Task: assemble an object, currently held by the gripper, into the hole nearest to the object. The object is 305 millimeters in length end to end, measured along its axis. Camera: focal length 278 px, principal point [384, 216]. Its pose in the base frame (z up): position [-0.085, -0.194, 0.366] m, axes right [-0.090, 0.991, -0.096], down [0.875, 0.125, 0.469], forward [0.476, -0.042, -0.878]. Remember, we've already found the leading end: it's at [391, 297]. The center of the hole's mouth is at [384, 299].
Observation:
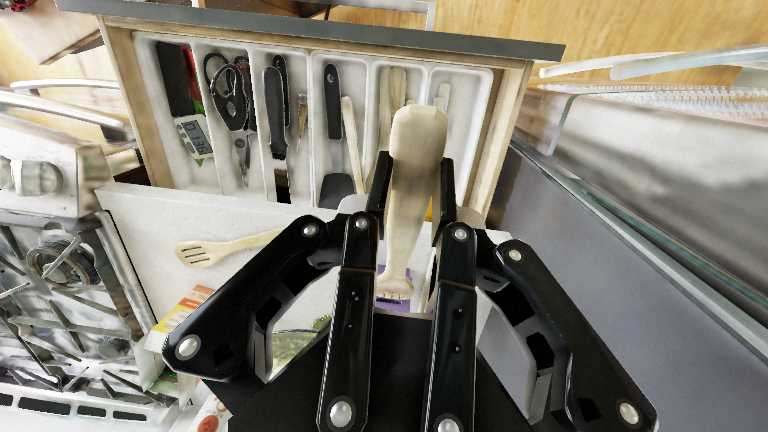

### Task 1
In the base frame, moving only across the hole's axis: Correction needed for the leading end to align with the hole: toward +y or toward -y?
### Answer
-y
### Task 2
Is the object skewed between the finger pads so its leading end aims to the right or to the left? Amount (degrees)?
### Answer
left, 1 degree
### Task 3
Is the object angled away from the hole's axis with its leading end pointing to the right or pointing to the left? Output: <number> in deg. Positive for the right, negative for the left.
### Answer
+1
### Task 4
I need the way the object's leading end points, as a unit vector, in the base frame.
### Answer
[0.84, 0.01, -0.54]
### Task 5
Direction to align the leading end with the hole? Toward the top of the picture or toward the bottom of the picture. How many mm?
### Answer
down, 1 mm
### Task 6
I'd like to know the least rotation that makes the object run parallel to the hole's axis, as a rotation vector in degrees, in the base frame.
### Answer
[0, -1, 0]
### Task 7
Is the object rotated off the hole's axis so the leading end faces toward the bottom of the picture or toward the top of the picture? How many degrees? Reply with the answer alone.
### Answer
up, 1 degree
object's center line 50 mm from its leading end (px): [393, 287]
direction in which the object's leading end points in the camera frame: [-0.02, 0.49, 0.87]
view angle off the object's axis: 13 degrees
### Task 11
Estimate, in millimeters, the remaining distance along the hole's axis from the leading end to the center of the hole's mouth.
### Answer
Unclear from nearly end-on: roughly 0 to 37 mm. A look from the side would help.
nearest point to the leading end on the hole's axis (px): [384, 298]
